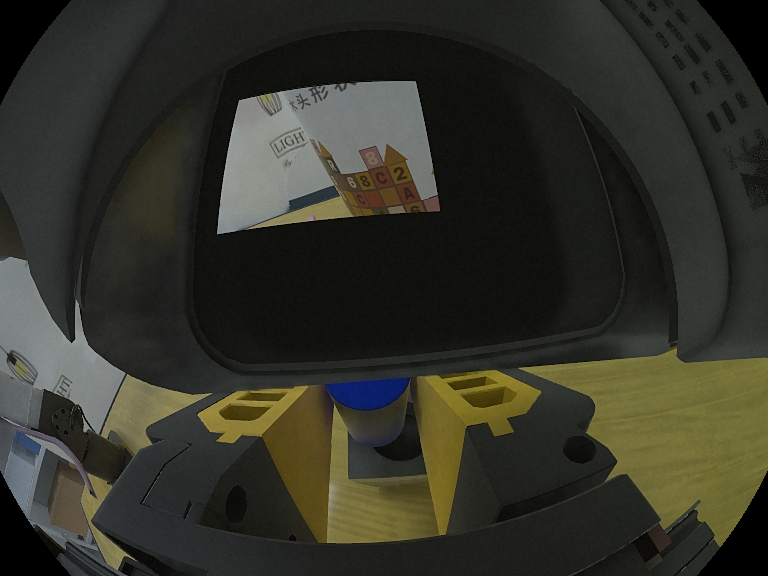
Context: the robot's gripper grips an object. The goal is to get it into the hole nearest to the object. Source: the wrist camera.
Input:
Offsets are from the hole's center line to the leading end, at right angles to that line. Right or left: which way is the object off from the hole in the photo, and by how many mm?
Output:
Left, 12 mm

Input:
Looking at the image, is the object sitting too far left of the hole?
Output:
Yes

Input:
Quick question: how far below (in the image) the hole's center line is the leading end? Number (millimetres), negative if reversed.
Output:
-5

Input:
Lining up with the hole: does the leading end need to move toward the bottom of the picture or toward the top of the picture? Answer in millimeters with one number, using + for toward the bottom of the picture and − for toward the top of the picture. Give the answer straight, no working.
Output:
5
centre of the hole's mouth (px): (400, 430)
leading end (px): (375, 419)
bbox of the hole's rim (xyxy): [368, 400, 432, 461]
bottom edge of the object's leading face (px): (374, 447)
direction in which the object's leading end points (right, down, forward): [0.02, 0.67, 0.74]

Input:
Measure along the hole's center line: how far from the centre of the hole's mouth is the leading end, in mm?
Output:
Unclear when looking along the axis: probably 0 to 7 mm. A look from the side would settle it.
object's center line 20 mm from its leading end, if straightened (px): (372, 406)
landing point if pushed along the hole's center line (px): (375, 420)
